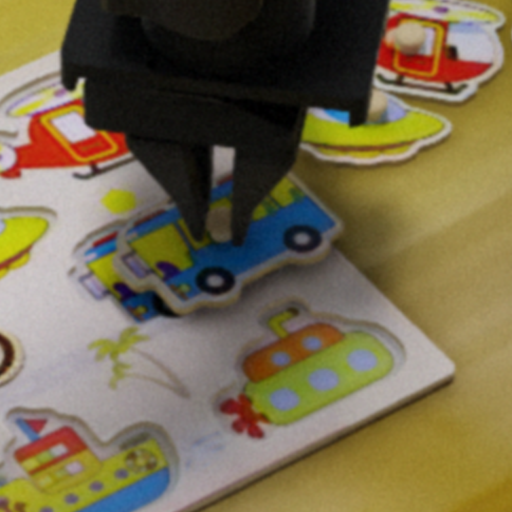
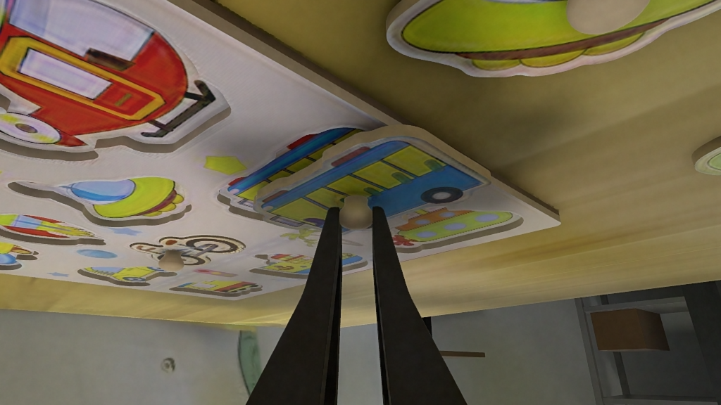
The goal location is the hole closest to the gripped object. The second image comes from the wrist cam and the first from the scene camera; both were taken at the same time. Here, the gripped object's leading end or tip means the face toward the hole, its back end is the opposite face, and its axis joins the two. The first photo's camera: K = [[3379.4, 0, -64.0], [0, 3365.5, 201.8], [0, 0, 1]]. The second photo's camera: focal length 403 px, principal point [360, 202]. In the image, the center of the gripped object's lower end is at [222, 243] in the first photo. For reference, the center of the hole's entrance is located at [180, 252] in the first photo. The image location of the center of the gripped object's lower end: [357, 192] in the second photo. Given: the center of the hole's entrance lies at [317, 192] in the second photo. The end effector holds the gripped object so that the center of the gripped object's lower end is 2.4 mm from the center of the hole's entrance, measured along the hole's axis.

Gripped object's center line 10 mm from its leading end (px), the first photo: [222, 223]
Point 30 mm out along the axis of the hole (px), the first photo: [180, 193]
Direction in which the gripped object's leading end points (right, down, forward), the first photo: [0.05, 0.70, 0.71]
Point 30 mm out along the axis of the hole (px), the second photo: [314, 276]
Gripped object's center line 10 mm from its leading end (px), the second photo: [357, 219]
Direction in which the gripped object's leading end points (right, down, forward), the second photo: [0.00, -0.92, 0.39]
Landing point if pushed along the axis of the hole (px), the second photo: [357, 185]
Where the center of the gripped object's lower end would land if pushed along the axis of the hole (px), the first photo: [222, 247]

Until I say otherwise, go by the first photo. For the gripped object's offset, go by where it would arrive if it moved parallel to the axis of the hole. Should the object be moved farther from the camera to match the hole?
No

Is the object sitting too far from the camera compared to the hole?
Yes

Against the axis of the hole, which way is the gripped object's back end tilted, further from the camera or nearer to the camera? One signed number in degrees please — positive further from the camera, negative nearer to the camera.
0
